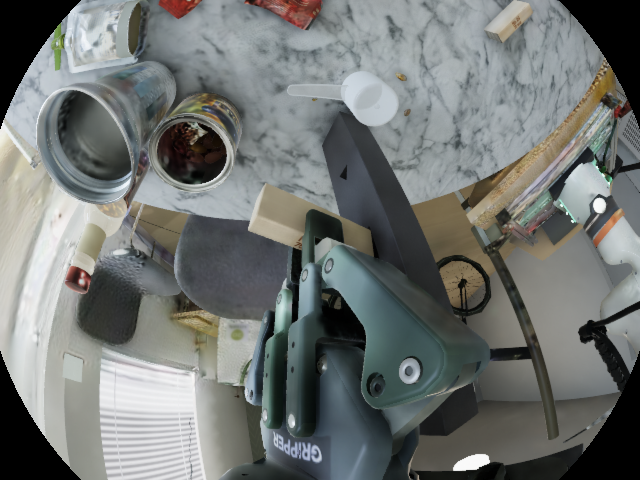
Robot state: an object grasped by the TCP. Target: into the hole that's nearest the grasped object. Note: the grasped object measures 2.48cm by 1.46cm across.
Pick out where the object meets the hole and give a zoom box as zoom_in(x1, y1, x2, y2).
zoom_in(180, 150, 420, 390)
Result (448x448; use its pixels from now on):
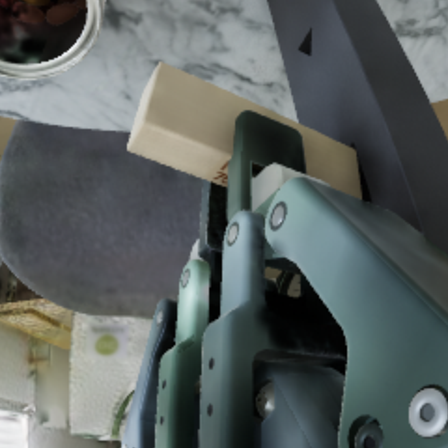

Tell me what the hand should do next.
Swing the object's tail end 13.2° down in the image, pivoting on its leading end. Move the object 4.4 mm farther from the camera. Then guide it straight in.

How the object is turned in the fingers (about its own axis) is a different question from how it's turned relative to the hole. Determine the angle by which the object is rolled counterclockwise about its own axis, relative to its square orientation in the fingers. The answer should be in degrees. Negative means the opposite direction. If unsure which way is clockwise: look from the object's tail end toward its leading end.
-3.7
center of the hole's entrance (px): (350, 186)
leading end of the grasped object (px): (346, 187)
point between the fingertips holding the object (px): (254, 144)
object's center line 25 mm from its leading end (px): (288, 163)
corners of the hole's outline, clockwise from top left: (353, 141), (374, 208), (346, 232), (329, 168)
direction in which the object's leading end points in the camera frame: [0.85, 0.34, 0.40]
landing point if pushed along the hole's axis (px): (357, 188)
